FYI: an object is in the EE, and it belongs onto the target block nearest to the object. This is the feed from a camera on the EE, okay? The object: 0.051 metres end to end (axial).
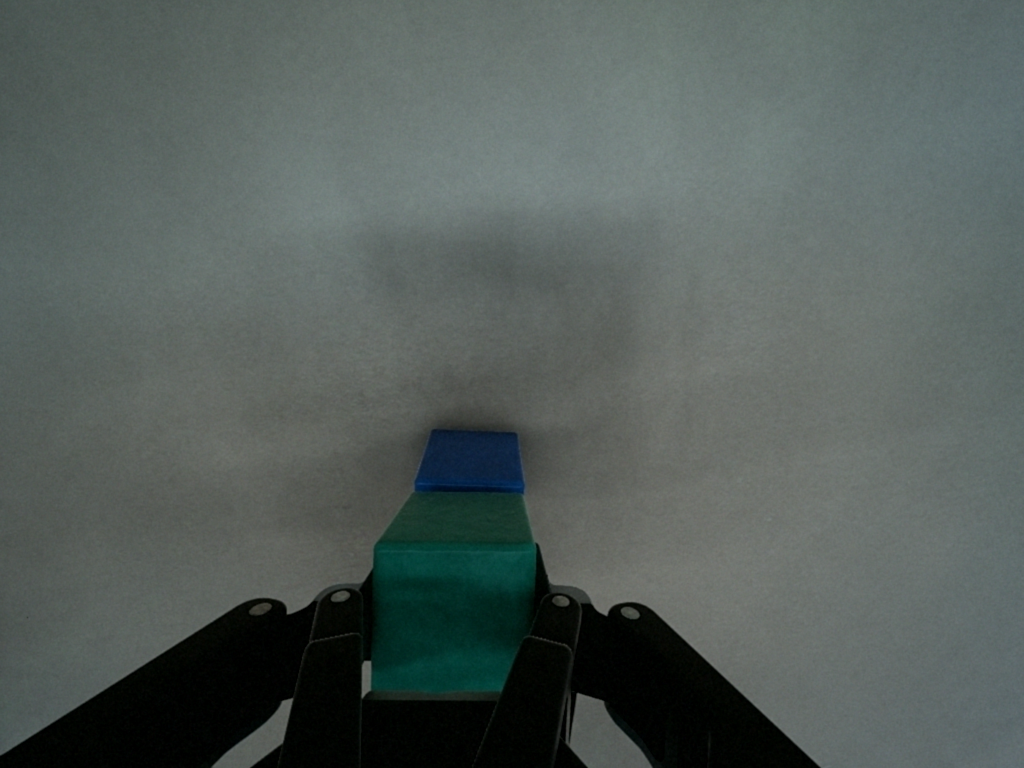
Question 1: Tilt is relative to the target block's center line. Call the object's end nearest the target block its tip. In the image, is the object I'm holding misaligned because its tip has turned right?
Yes
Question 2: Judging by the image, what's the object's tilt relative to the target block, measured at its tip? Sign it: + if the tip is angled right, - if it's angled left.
2°
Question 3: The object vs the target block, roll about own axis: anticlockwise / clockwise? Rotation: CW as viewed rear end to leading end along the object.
anticlockwise
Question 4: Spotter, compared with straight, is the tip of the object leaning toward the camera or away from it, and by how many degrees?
Away from the camera, 20°
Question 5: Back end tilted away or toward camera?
toward
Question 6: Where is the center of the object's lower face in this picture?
(466,546)
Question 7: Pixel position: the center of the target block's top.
(468,526)
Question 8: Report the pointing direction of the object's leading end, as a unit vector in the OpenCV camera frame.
[-0.05, -0.03, 1.00]
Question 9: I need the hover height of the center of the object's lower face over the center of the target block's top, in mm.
12.4 mm
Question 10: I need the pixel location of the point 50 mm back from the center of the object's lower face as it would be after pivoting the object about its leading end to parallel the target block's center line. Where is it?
(455,671)
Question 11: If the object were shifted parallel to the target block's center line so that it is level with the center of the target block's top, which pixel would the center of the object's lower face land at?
(467,526)
